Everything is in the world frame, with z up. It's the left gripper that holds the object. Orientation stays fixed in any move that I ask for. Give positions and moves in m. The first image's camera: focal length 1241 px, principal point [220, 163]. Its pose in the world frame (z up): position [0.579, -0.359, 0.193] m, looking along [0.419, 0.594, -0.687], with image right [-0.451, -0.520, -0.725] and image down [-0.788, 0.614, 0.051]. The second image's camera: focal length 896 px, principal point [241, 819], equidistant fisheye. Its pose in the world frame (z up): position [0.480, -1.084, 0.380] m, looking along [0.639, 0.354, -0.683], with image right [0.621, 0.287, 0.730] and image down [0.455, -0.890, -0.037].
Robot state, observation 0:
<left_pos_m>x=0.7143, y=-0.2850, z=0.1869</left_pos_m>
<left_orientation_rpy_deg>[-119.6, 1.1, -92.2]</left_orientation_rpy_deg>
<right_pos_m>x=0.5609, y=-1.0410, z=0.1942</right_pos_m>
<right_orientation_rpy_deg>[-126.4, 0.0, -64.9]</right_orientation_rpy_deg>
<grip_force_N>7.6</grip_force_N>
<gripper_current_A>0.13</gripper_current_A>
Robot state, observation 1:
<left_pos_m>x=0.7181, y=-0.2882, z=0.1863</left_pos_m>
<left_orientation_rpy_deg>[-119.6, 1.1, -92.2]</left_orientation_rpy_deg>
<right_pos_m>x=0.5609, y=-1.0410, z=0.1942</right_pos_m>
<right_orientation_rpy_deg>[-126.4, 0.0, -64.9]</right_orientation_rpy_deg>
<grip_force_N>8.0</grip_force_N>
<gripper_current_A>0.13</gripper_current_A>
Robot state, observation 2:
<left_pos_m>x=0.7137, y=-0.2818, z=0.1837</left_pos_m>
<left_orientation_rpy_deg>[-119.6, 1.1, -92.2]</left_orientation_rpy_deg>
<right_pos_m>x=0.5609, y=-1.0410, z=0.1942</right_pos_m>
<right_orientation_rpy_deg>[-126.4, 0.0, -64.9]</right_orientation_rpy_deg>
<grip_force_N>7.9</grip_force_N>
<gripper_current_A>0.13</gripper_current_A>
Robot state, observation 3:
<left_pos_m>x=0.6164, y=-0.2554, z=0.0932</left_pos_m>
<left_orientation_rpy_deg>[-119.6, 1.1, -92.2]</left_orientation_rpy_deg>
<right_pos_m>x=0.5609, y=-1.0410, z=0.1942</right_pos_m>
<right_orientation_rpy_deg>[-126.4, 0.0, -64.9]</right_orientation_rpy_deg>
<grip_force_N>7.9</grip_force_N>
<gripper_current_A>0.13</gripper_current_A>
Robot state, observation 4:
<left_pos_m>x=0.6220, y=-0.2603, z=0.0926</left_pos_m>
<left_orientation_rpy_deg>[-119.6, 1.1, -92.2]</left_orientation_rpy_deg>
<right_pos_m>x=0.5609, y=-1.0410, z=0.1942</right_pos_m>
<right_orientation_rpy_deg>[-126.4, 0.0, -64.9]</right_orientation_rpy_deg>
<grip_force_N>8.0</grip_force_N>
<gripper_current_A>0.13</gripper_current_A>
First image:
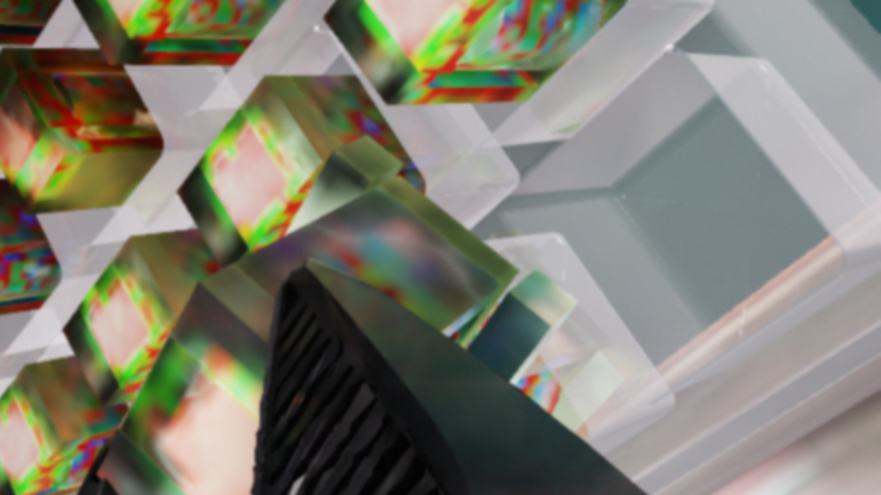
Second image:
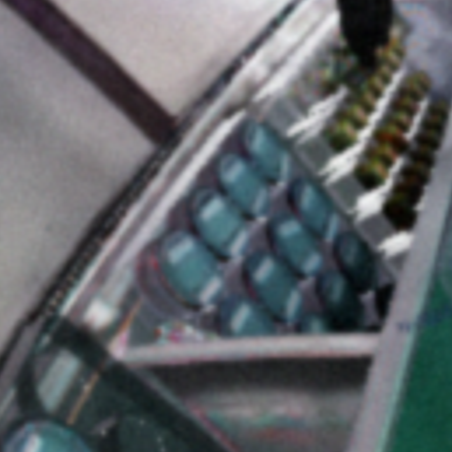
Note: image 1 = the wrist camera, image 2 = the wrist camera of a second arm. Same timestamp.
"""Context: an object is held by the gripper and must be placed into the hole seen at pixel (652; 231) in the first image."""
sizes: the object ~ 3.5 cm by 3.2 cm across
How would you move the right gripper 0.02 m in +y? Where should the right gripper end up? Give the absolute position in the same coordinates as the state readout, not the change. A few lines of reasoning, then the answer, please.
Now at x=0.5609, y=-1.0410, z=0.1942
Move by x=0.0000, y=0.0200, z=0.0000
x: 0.5609 + 0.0000 = 0.5609
y: -1.0410 + 0.0200 = -1.0210
z: 0.1942 + 0.0000 = 0.1942
Final answer: x=0.5609, y=-1.0210, z=0.1942
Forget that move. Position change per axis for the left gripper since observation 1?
x=-0.0961, y=0.0279, z=-0.0937
